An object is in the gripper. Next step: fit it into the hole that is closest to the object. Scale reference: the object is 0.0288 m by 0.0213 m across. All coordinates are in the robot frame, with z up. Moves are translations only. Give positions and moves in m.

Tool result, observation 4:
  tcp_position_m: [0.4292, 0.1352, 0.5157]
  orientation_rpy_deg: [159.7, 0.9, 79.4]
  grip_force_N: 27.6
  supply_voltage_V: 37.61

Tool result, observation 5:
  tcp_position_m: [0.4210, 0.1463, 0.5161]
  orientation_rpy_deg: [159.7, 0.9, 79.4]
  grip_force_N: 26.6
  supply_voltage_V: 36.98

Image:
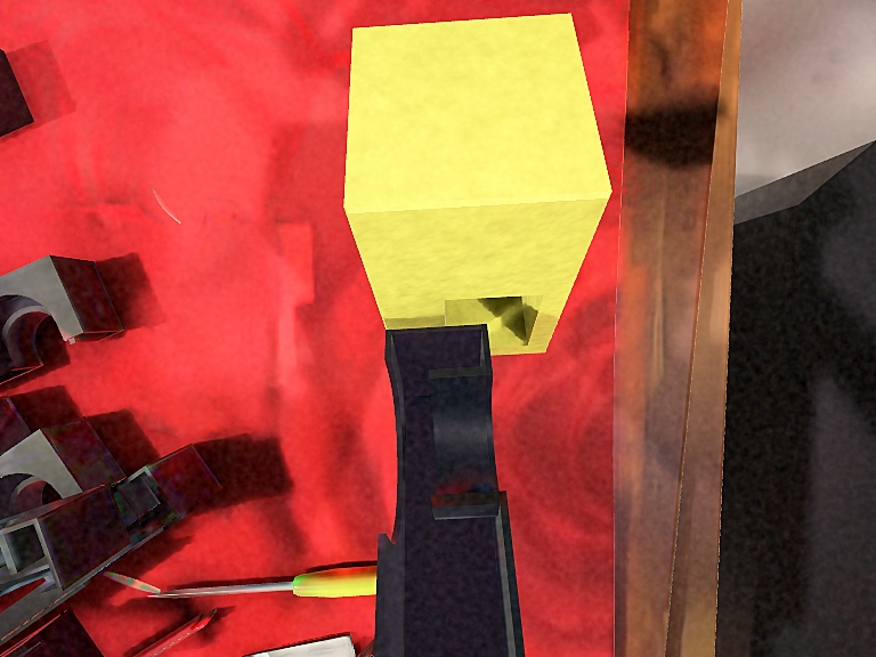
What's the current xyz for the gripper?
[0.4210, 0.1463, 0.5161]
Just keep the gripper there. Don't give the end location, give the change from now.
[0.0000, 0.0000, 0.0000]
